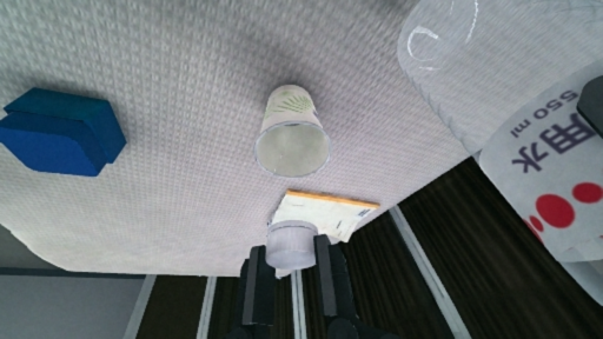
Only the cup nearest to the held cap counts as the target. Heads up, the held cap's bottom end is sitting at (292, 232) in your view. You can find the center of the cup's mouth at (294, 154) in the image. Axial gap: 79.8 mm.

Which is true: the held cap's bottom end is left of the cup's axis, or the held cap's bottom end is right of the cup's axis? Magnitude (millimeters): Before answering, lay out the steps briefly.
Leading end at (292, 232), cup at (294, 154)
Gap along the axis ≈ 79.8 mm
Pushed straight in, it lands at (288, 144)
Its miss has a component of 5.8 px left
Scale that way ≈ 1.12 px/mm
Offset = 5.8 / 1.12 = 5.2 mm
Answer: Left, 5.2 mm
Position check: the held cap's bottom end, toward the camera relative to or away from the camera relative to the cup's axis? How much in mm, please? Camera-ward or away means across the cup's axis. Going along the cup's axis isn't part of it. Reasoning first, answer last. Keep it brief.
Leading end at (292, 232), cup at (294, 154)
Gap along the axis ≈ 79.8 mm
Pushed straight in, it lands at (288, 144)
Its miss has a component of 10.1 px toward the camera
Scale that way ≈ 0.8 px/mm
Offset = 10.1 / 0.8 = 12.6 mm
Answer: Toward, 12.6 mm
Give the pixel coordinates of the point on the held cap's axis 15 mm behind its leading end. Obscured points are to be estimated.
(292, 256)
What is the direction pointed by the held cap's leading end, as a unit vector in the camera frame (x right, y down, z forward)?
[-0.04, -0.74, 0.67]
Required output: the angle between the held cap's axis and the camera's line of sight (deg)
65°
